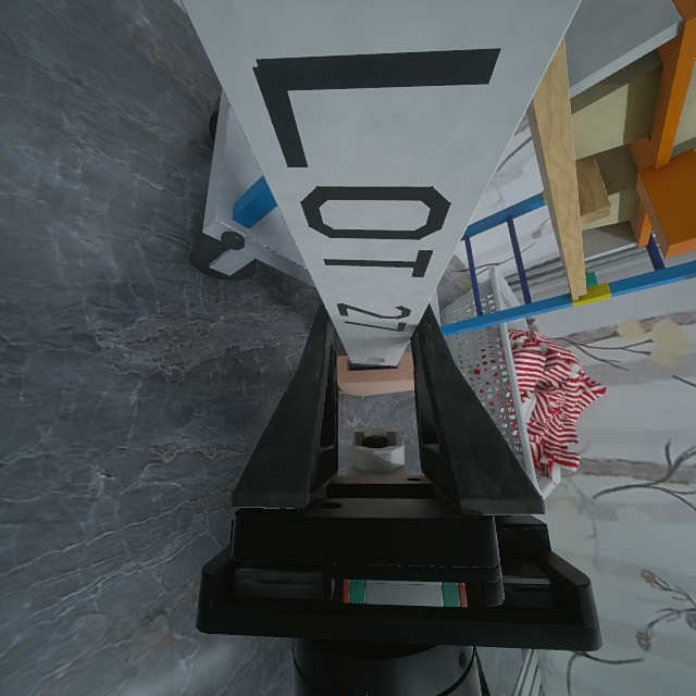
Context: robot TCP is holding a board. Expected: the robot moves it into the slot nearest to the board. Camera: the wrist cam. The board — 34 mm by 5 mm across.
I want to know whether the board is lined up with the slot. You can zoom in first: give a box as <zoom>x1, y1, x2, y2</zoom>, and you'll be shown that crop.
<zoom>300, 250, 430, 380</zoom>
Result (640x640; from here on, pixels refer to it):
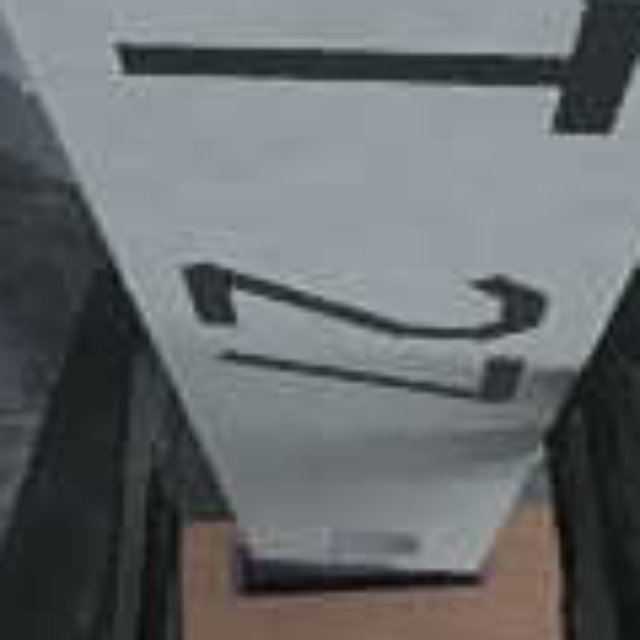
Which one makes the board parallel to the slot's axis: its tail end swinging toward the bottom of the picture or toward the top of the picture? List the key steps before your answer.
Leading end at [366, 549]
50 mm back along its center line: [366, 479]
If it were straight, that would be at [357, 447]
The difference has a component of 31.9 px toward the bottom of the picture
At about 8.03 px/mm, that's 31.9 / 8.03 = 4.0 mm
Its tail end leans asin(4.0 / 50) = 5° that way, so its leading end points toward the top of the picture
Answer: up
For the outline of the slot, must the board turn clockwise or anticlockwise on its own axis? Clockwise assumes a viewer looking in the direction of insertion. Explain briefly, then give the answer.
Across its leading end, its midline runs from [256, 542] to [479, 556]
Matched to the slot, that would run from [255, 554] to [479, 543]
So it's rolled about 7° clockwise
Answer: anticlockwise
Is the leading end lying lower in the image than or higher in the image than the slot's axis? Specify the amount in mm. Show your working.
Leading end at [366, 549], slot at [357, 564]
Gap along the axis ≈ 10.5 mm
Pushed straight in, it lands at [368, 565]
Its miss has a component of 1.0 px toward the bottom of the picture
Scale that way ≈ 6.11 px/mm
Offset = 1.0 / 6.11 = 0.2 mm
Answer: lower, 0.2 mm
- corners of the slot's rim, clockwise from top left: [240, 544], [474, 532], [479, 585], [241, 597]
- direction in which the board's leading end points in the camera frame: [0.09, 0.21, 0.97]
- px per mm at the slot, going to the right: 6.3
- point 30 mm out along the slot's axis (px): [352, 514]
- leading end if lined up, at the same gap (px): [356, 548]
